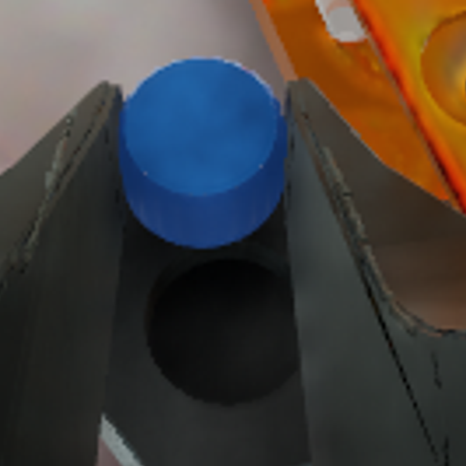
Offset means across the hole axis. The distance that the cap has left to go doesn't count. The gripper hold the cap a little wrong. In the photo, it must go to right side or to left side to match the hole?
Right side
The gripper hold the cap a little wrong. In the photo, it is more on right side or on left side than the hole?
Left side
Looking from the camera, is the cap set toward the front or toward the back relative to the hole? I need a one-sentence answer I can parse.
It is set toward the back.
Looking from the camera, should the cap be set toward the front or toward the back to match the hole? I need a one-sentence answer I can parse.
It should be set toward the front.
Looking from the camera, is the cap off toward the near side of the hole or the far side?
Far side
